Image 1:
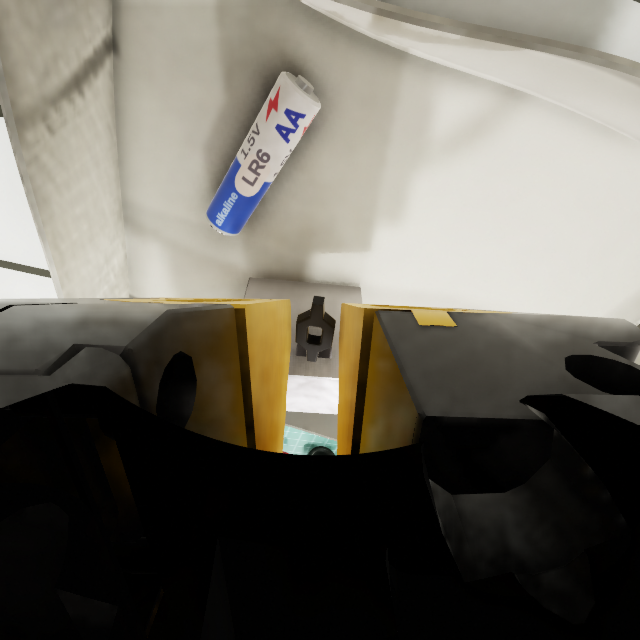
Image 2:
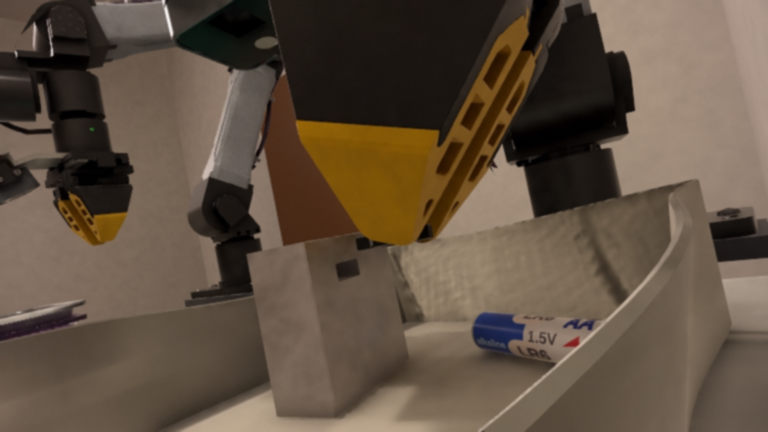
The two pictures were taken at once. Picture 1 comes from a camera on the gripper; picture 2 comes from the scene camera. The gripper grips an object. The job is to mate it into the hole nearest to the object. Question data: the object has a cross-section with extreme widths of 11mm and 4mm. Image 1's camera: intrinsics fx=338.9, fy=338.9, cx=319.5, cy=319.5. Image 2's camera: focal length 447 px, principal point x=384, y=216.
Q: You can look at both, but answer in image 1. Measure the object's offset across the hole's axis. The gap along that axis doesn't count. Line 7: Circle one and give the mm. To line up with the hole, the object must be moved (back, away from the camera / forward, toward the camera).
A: Back, away from the camera, 7.1 mm
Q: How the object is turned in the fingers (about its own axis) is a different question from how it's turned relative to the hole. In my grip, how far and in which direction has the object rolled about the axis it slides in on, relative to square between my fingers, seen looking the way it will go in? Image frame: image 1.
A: 6° clockwise
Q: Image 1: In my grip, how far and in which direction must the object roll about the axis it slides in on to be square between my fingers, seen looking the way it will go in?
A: 6° counterclockwise
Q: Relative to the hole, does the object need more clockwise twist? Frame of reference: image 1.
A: No.
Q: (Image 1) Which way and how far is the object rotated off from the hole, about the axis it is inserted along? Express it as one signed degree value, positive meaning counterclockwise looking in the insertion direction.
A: -6°
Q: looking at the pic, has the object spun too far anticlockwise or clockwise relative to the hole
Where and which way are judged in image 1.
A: clockwise
